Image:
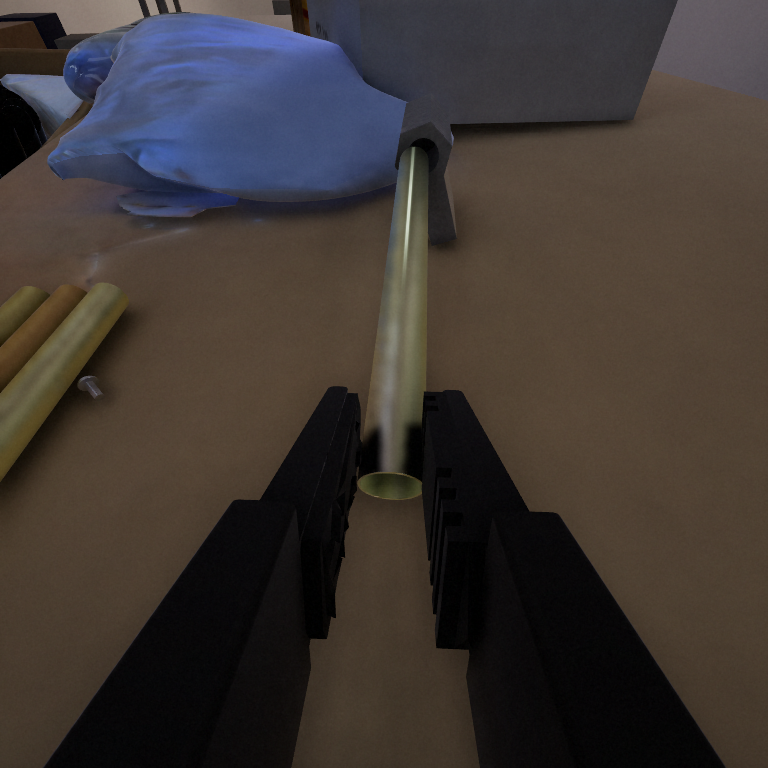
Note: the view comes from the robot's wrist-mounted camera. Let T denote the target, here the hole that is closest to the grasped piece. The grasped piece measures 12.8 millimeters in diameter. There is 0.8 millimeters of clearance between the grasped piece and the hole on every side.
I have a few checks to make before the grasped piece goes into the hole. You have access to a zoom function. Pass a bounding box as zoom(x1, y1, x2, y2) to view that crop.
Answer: zoom(370, 120, 490, 240)
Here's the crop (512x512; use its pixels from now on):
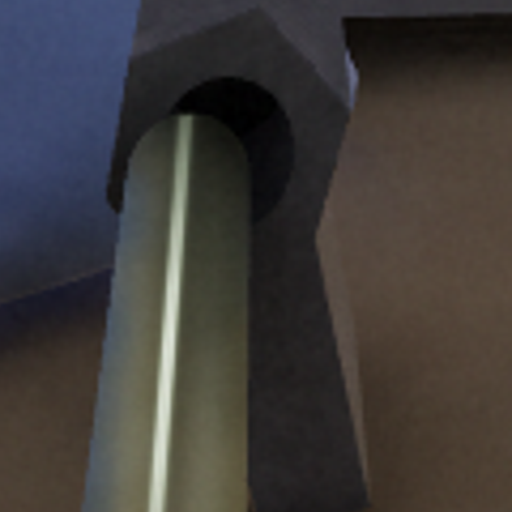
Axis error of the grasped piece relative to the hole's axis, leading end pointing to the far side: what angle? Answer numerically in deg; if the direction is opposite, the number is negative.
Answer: -3
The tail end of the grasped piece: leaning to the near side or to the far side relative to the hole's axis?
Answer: Far side
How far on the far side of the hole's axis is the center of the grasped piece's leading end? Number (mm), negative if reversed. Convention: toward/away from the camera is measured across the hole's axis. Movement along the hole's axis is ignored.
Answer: +1.7
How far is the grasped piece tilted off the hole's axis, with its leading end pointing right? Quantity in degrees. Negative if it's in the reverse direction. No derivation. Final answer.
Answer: 0
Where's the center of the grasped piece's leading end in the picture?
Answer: (187, 182)
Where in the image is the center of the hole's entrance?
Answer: (224, 157)
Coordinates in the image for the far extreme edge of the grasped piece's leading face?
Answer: (183, 248)
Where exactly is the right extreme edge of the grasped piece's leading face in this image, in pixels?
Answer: (249, 185)
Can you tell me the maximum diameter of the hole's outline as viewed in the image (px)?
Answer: 157 px
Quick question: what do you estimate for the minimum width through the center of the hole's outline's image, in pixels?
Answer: 138 px
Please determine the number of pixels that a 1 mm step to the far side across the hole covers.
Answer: 10.9
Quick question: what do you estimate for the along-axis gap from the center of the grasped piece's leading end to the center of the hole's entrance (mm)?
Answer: 2.3 mm
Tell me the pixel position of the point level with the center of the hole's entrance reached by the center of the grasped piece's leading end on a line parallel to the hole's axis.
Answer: (188, 175)
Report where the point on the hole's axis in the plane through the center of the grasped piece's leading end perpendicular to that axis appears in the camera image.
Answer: (224, 165)
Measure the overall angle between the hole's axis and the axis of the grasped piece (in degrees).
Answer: 3°
